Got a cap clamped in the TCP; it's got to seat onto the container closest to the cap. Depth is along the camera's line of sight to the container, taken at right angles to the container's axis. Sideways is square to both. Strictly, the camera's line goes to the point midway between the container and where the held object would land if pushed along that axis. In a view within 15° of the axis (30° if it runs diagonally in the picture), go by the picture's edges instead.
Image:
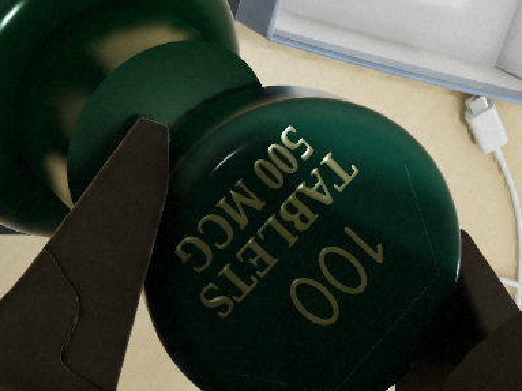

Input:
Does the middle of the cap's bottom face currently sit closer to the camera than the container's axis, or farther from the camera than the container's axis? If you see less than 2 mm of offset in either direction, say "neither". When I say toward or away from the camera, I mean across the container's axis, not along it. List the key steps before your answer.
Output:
Leading end at [277, 230], container at [173, 147]
Gap along the axis ≈ 13.9 mm
Pushed straight on, it lands at [226, 189]
Its miss has a component of 68.3 px farther from the camera
Scale that way ≈ 5.66 px/mm
Offset = 68.3 / 5.66 = 12.1 mm
Answer: Farther
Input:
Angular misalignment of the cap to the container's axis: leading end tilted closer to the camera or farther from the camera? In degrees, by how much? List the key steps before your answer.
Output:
Leading end at [277, 230]
10 mm back along its center line: [295, 248]
If it were straight, that would be at [319, 262]
The difference has a component of 22.6 px closer to the camera
At about 5.7 px/mm, that's 22.6 / 5.7 = 4.0 mm
Its rear end leans asin(4.0 / 10) = 24° that way, so its leading end points farther from the camera
Answer: 24° farther
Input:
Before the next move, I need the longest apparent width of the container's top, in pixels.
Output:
230
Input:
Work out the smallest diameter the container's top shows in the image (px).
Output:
184
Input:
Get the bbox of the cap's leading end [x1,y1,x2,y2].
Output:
[129, 83, 416, 374]
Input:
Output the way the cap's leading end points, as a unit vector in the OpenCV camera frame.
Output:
[-0.26, -0.07, 0.96]
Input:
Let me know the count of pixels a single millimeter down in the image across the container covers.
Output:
7.4
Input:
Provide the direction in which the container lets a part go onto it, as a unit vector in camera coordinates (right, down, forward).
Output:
[-0.56, -0.29, 0.78]
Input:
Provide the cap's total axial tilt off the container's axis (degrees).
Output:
23
